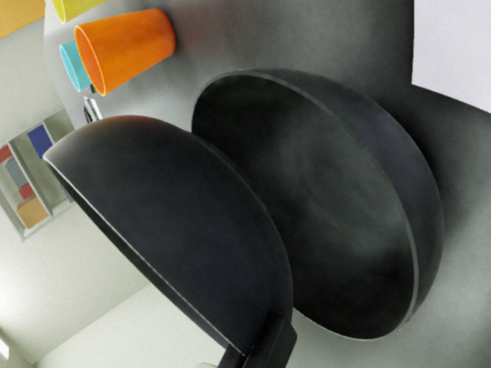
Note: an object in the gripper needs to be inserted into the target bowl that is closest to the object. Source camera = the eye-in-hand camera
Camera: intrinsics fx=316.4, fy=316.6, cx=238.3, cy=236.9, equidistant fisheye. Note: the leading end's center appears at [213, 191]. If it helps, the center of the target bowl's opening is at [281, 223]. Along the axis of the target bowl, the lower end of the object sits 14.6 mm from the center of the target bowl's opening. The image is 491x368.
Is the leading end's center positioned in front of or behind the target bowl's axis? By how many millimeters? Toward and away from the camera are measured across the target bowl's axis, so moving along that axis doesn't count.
Behind, 25.0 mm
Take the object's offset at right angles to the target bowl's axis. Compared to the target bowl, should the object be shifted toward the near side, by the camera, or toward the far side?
Toward the near side, 25.0 mm.
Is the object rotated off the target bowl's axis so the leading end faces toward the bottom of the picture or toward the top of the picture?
Up
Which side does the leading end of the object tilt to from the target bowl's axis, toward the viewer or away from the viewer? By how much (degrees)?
Away, 1°
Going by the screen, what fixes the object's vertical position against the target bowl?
Bring it lower
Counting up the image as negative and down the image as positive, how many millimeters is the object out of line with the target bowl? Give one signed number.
-37.1 mm
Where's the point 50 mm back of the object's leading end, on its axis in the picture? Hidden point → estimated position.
[154, 249]
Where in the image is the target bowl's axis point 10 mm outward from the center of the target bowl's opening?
[268, 232]
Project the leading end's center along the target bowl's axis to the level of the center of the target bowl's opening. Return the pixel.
[232, 180]
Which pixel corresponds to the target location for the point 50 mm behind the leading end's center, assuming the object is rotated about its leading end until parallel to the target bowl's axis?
[142, 235]
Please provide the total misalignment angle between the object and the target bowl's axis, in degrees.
12°
